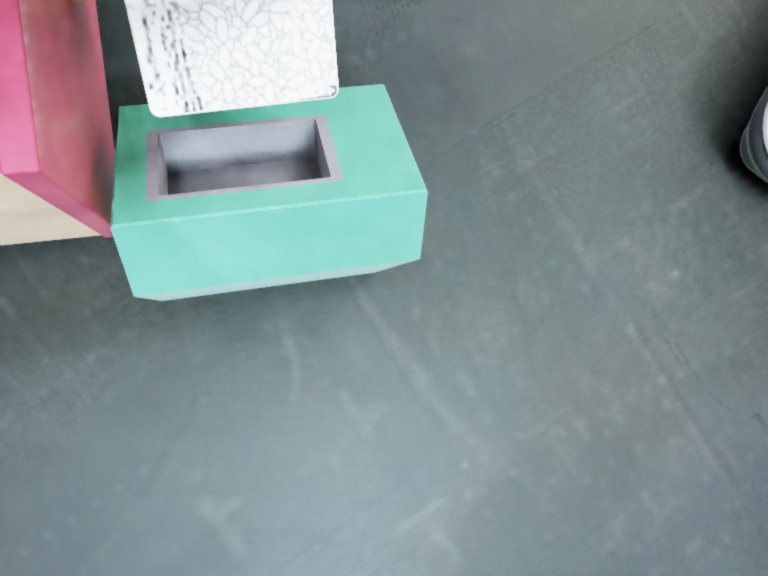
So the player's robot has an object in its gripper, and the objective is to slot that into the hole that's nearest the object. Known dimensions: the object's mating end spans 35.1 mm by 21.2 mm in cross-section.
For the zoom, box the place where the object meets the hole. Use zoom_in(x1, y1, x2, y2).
zoom_in(60, 0, 460, 400)
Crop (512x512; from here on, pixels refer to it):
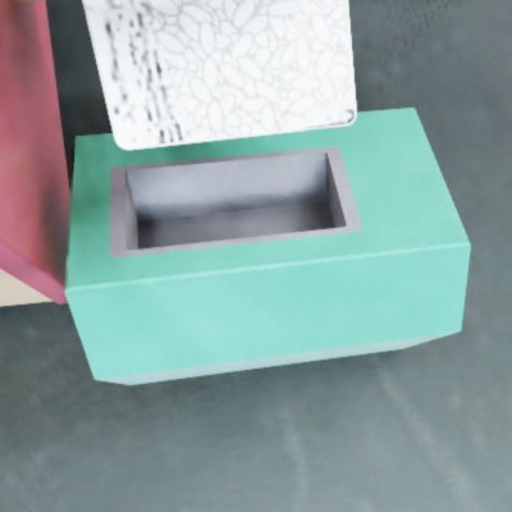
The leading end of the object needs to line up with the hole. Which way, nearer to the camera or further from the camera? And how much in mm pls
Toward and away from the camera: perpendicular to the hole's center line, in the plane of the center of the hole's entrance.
further, 3.6 mm
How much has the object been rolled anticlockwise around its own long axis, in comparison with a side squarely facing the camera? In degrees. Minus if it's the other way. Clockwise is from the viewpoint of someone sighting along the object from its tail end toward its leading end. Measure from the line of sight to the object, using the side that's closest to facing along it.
1
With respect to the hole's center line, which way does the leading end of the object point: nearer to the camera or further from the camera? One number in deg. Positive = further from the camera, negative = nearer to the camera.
-21
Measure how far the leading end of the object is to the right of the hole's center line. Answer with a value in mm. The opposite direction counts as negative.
2.1
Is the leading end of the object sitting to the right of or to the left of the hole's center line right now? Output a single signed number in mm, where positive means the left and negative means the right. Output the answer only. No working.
-2.1
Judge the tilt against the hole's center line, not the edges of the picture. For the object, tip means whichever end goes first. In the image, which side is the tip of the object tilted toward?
Right
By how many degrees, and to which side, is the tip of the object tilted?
2° to the right
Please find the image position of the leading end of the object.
(236, 124)
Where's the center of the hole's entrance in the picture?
(233, 197)
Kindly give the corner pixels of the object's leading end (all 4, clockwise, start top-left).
(125, 123), (336, 100), (358, 125), (117, 153)
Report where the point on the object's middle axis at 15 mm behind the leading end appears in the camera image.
(221, 21)
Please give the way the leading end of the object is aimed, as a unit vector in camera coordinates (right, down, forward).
[0.06, 0.88, 0.47]
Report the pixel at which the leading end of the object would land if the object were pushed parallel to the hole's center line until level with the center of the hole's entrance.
(247, 209)
